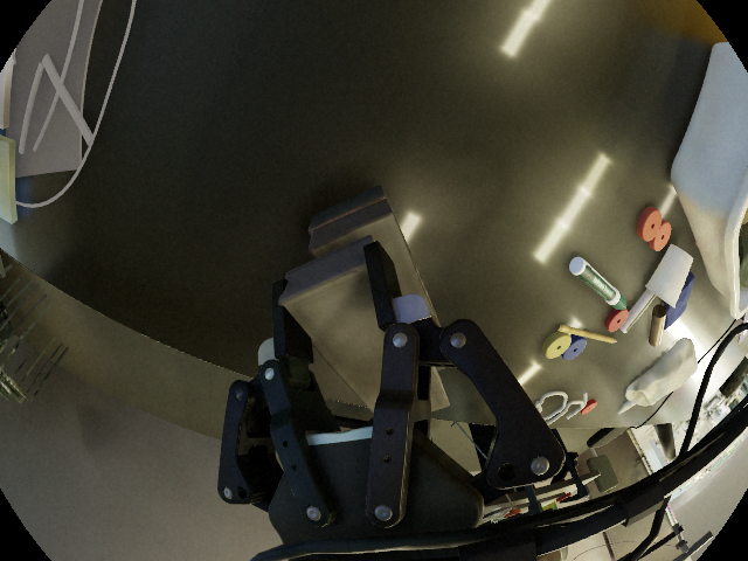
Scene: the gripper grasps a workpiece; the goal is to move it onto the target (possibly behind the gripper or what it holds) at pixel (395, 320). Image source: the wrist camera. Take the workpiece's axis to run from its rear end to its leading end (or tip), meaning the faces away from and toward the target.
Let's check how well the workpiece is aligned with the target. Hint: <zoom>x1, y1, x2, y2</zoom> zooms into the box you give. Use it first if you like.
<zoom>240, 170, 540, 470</zoom>
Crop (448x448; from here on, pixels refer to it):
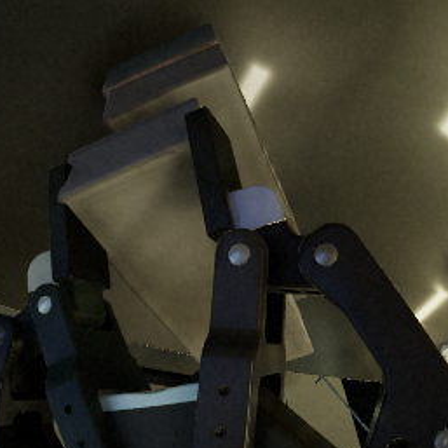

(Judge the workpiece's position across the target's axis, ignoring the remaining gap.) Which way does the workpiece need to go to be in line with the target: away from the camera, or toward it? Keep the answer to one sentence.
It needs to go toward the camera.

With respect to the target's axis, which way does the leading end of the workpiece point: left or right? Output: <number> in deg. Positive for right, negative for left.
-1

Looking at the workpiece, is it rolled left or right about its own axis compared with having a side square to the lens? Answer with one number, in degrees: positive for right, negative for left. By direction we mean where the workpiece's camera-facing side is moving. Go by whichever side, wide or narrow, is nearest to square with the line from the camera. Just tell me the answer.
-17

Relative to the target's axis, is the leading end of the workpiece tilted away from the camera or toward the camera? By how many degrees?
0°

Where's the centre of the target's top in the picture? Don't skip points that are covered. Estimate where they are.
(232, 224)

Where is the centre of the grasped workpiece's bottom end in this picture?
(205, 249)

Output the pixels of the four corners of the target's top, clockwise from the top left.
(99, 119), (232, 62), (320, 292), (230, 324)

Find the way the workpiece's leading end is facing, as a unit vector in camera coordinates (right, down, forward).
[-0.10, -0.55, 0.83]

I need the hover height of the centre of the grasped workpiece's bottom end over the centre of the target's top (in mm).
7.5

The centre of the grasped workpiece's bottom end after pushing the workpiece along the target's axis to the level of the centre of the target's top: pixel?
(204, 236)
